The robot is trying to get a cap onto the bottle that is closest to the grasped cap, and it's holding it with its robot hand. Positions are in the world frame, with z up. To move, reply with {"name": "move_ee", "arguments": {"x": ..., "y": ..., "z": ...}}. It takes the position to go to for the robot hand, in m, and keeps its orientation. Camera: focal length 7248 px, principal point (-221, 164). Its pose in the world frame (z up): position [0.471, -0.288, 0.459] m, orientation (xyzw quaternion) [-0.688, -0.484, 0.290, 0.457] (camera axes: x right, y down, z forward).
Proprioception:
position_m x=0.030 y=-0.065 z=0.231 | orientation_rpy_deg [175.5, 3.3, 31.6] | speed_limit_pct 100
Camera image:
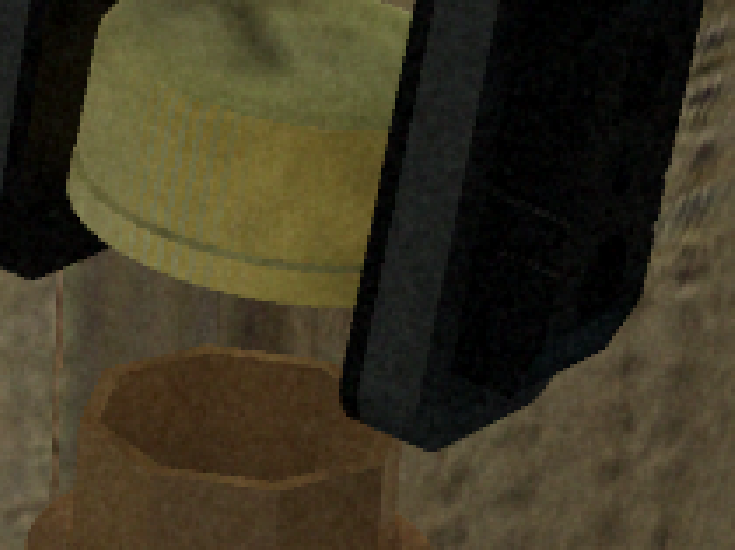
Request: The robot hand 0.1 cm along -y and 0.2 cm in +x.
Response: {"name": "move_ee", "arguments": {"x": 0.032, "y": -0.066, "z": 0.231}}
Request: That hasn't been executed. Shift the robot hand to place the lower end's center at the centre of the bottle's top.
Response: {"name": "move_ee", "arguments": {"x": 0.030, "y": -0.066, "z": 0.215}}
